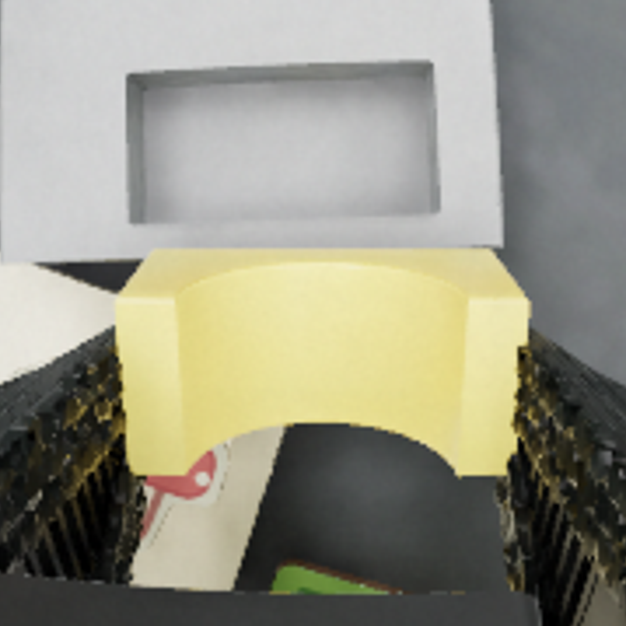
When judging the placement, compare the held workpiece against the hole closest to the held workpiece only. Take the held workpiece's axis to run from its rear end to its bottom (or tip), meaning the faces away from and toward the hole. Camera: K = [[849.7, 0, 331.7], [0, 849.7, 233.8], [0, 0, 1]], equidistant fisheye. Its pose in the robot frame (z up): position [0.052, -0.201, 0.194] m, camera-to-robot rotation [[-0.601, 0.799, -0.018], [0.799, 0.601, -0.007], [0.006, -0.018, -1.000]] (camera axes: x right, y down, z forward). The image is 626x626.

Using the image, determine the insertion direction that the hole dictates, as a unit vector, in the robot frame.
[0.00, 0.00, -1.00]
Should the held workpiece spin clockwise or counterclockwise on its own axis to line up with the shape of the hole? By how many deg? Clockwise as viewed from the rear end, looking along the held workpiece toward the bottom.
counterclockwise, 2°
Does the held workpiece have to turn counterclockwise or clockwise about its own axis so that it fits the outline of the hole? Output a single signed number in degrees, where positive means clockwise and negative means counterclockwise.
-2
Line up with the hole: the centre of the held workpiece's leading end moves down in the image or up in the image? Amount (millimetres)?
up, 33.6 mm
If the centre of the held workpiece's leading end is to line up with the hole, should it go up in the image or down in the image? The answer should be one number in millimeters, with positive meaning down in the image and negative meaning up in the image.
-33.6
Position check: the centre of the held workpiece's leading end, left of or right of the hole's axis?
right
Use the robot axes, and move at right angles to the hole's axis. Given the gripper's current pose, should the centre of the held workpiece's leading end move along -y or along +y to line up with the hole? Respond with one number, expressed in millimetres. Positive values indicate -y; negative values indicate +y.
26.4
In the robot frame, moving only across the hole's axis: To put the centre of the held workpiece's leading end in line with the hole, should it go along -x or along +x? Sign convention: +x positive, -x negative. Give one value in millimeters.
-22.2
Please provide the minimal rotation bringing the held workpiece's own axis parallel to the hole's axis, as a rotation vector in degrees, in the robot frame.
[9, -11, 0]
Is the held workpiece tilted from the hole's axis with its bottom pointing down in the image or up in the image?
up
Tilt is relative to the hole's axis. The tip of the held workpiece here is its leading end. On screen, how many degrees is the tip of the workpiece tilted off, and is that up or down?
15°, up
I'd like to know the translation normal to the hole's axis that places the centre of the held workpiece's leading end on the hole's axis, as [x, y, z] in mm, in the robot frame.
[-22.2, -26.4, 0.0]
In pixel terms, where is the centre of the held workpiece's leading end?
[321, 327]
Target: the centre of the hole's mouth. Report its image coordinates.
[280, 141]
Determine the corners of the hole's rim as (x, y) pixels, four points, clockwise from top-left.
[125, 72], [434, 60], [441, 214], [128, 225]
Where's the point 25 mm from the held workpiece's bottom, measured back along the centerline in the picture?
[321, 386]
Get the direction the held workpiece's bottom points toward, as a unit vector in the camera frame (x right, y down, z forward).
[-0.01, -0.23, 0.97]
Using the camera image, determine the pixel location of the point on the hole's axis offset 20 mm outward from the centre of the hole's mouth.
[274, 125]
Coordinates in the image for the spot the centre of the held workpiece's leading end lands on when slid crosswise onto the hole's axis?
[277, 133]
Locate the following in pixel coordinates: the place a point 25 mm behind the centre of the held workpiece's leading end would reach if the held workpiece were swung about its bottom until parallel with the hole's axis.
[320, 343]
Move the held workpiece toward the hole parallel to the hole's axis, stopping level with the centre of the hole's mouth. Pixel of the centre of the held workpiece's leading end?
[322, 322]
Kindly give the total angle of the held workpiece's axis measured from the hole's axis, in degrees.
15°
